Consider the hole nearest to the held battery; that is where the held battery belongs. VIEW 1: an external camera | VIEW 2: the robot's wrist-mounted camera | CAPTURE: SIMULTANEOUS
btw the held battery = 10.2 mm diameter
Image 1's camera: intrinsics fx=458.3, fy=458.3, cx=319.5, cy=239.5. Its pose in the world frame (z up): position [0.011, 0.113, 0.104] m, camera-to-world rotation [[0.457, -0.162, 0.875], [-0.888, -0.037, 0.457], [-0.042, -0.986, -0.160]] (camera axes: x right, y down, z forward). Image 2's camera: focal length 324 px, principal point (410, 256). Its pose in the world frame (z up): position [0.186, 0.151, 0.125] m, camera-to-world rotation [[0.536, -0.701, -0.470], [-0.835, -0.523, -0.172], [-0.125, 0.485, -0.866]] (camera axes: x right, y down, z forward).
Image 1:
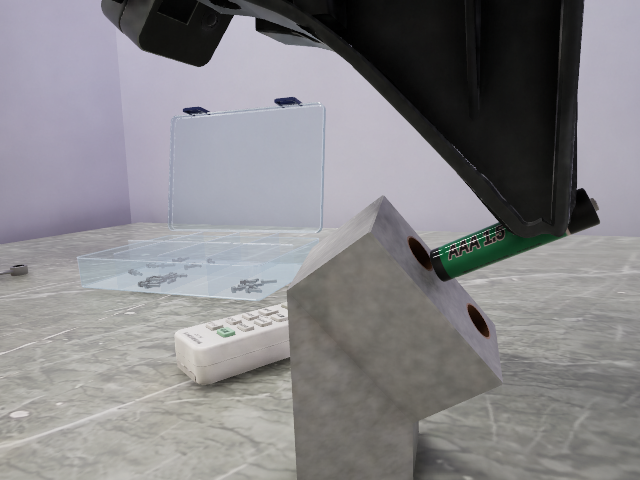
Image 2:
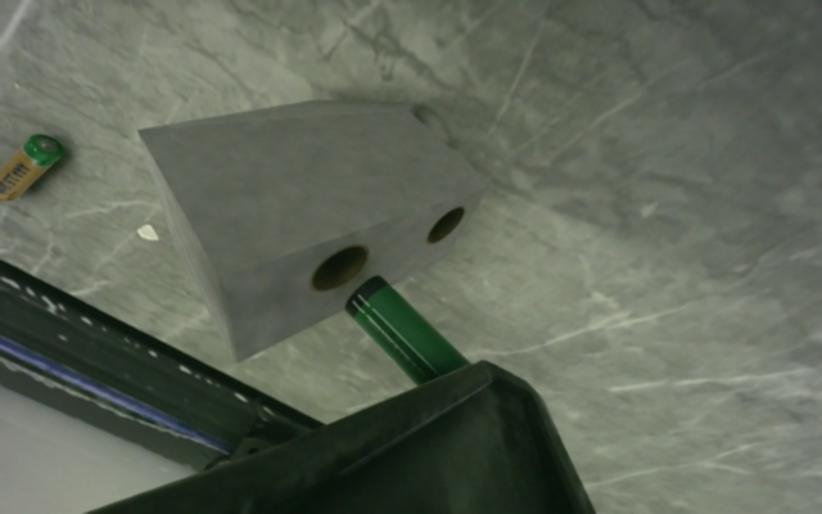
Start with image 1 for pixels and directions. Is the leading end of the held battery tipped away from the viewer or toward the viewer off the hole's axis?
Toward

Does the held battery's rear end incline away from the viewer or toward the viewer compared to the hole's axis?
Away

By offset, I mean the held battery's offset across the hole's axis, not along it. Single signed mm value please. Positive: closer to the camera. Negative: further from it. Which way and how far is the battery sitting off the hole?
4.2

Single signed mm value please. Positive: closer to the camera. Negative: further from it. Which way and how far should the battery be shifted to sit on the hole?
-4.2

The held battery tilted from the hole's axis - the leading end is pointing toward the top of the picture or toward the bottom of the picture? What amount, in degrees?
10° up

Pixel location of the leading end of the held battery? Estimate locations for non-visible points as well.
(436, 266)

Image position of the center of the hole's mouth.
(420, 253)

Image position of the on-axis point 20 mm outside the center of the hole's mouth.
(476, 217)

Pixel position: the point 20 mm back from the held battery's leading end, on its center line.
(502, 240)

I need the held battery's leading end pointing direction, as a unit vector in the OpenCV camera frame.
[-0.80, 0.39, 0.46]

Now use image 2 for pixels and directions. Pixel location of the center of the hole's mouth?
(340, 269)

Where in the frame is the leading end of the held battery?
(361, 291)

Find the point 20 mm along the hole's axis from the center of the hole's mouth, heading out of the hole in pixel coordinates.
(406, 356)

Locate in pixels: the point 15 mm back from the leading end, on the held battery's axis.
(414, 344)

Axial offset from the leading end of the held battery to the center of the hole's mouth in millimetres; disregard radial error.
3.2 mm

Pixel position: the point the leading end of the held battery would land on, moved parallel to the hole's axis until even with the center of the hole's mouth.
(352, 280)

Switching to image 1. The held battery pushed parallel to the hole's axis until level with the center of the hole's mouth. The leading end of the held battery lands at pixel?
(427, 271)
